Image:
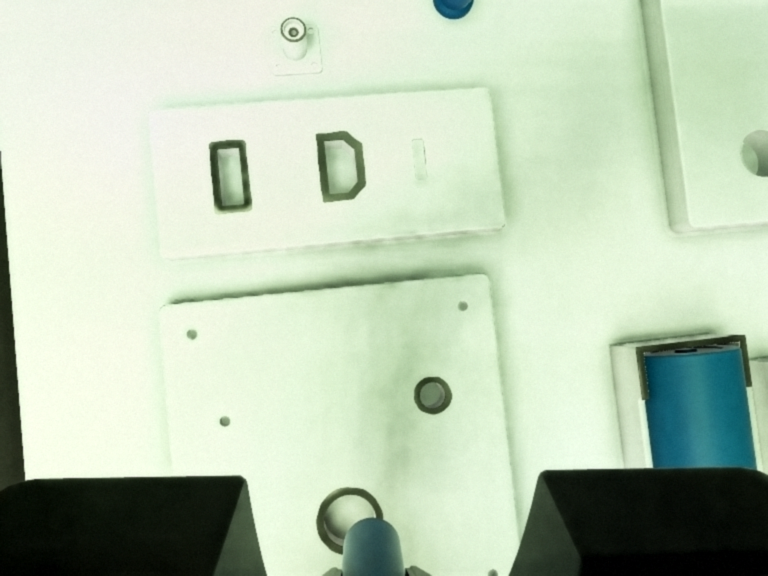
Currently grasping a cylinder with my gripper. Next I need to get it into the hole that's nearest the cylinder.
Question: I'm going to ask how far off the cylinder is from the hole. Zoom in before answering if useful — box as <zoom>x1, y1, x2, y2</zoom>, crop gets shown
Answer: <zoom>300, 436, 440, 576</zoom>
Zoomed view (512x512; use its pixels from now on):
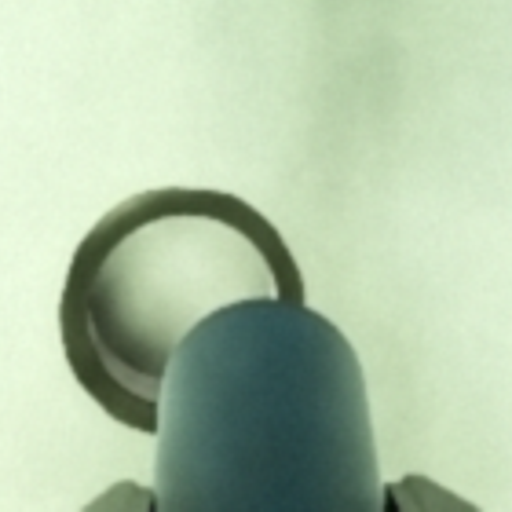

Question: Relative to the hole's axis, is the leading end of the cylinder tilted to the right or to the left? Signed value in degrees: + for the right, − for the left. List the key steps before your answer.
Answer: Leading end at (263, 400)
10 mm back along its center line: (265, 451)
If it were straight, that would be at (274, 448)
The difference has a component of 9.8 px to the left
At about 13.78 px/mm, that's 9.8 / 13.78 = 0.7 mm
Its rear end leans asin(0.7 / 10) = 4° that way, so its leading end points to the right
So: 4

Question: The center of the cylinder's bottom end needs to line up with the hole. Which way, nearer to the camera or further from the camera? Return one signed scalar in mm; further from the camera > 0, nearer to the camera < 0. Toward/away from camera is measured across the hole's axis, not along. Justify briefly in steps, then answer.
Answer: Leading end at (263, 400), hole at (183, 312)
Gap along the axis ≈ 29.0 mm
Pushed straight in, it lands at (236, 289)
Its miss has a component of 10.5 px nearer to the camera
Scale that way ≈ 11.29 px/mm
Offset = 10.5 / 11.29 = 0.9 mm
So: 0.9
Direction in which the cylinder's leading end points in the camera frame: [-0.03, 0.04, 1.00]
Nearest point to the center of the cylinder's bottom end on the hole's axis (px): (202, 428)
